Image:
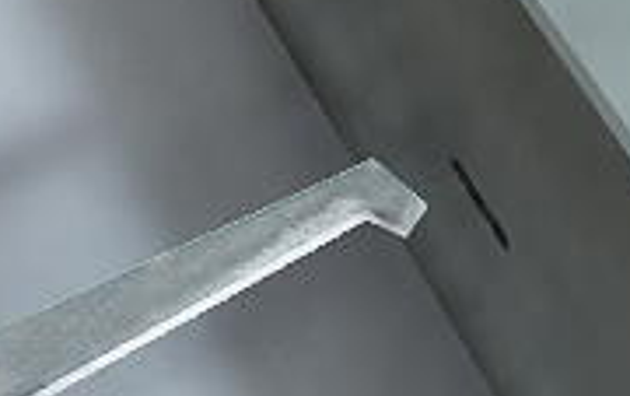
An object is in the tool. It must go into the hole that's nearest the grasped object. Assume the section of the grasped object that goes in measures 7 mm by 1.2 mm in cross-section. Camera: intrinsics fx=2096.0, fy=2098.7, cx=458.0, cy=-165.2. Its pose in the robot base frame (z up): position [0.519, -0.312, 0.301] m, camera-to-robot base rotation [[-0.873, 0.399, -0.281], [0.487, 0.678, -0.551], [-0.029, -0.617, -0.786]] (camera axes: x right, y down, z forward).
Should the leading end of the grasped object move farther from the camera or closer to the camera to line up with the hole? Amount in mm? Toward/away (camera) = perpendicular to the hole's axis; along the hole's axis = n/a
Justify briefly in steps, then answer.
Leading end at (410, 182), hole at (478, 200)
Gap along the axis ≈ 2.3 mm
Pushed straight in, it lands at (439, 168)
Its miss has a component of 20.9 px farther from the camera
Scale that way ≈ 3.04 px/mm
Offset = 20.9 / 3.04 = 6.9 mm
So: closer, 6.9 mm
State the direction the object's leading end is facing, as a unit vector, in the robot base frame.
[-1.00, -0.02, 0.02]
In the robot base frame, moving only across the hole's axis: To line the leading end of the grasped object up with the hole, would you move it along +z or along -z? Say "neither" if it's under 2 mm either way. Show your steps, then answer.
Move down in the image ≈ 3.2 mm, along [0.00, 0.90, -0.44]
Move farther from the camera ≈ -6.9 mm, along [0.00, -0.44, -0.90]
z: 3.2 × -0.44 + -6.9 × -0.9 = 4.8 mm
So: +z
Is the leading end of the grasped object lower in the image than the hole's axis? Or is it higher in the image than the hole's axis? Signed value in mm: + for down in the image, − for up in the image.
-3.2
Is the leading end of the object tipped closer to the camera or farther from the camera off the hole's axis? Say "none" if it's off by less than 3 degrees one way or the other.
none
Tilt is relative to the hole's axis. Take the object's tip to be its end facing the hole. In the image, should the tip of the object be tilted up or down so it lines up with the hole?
down
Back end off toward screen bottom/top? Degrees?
Toward screen bottom, 2°
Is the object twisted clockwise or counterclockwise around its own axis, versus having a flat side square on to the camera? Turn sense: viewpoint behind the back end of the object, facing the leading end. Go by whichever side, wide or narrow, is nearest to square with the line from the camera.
counterclockwise
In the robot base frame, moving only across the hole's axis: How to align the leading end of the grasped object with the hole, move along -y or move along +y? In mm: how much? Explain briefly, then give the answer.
Move down in the image ≈ 3.2 mm, along [0.00, 0.90, -0.44]
Move farther from the camera ≈ -6.9 mm, along [0.00, -0.44, -0.90]
y: 3.2 × 0.9 + -6.9 × -0.44 = 5.9 mm
So: +y, 5.9 mm
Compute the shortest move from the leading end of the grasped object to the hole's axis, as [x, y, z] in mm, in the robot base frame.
[0.0, 5.9, 4.8]
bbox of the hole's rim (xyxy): [447, 144, 508, 256]
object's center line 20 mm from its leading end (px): (158, 321)
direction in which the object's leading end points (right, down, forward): [0.86, -0.43, 0.28]
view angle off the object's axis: 79 degrees
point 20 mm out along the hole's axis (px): (212, 337)
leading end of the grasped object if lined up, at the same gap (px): (448, 215)
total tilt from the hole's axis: 2 degrees
